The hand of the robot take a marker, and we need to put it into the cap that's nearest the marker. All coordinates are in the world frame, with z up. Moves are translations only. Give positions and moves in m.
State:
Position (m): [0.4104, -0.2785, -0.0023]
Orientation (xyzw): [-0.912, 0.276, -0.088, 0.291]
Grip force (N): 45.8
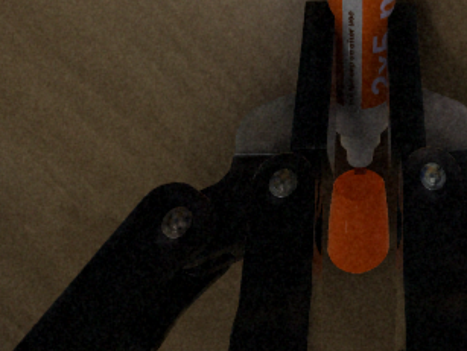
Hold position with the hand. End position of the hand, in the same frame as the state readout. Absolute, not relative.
[0.4104, -0.2785, -0.0023]
